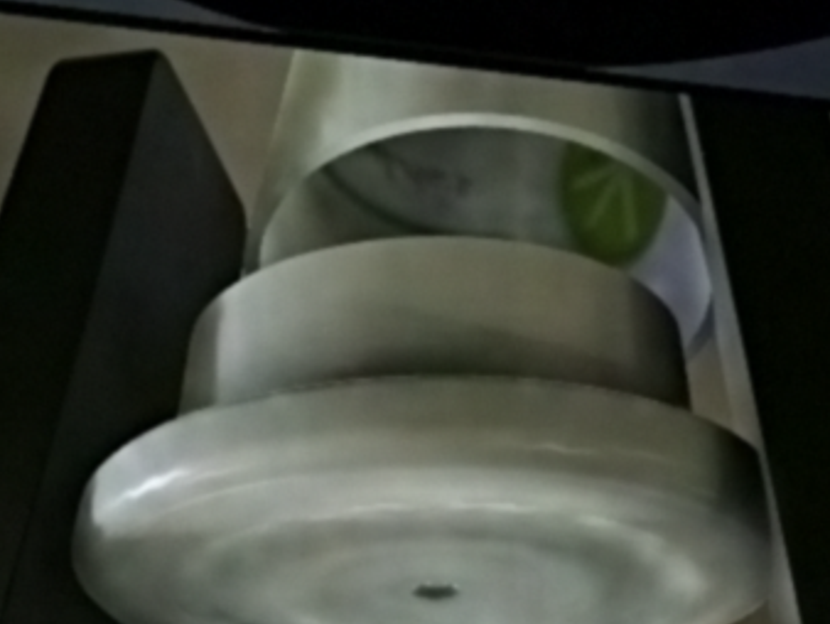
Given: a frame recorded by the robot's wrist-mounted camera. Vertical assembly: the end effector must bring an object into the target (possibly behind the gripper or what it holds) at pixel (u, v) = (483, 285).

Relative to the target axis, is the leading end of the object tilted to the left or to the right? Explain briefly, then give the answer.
Leading end at (436, 358)
10 mm back along its center line: (435, 570)
If it were straight, that would be at (422, 555)
The difference has a component of 14.2 px to the right
At about 20.42 px/mm, that's 14.2 / 20.42 = 0.7 mm
Its rear end leans asin(0.7 / 10) = 4° that way, so its leading end points to the left
Final answer: Left
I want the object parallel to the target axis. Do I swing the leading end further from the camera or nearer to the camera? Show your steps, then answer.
If it were straight, the object would be seen about 58° from end-on
It's seen about 67° from end-on
Its rear end leans 67 - 58 = 9° further from the camera, so its leading end points nearer to the camera
Final answer: Further
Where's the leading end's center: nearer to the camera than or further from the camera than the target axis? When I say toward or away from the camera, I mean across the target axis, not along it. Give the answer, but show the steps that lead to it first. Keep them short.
Leading end at (436, 358), target at (483, 285)
Gap along the axis ≈ 6.1 mm
Pushed straight in, it lands at (444, 264)
Its miss has a component of 19.1 px nearer to the camera
Scale that way ≈ 10.52 px/mm
Offset = 19.1 / 10.52 = 1.8 mm
Final answer: Nearer
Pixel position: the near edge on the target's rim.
(495, 124)
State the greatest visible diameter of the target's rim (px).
452 px
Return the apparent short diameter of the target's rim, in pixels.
289 px
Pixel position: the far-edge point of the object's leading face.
(431, 451)
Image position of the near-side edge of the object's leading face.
(443, 236)
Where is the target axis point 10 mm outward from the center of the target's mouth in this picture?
(477, 452)
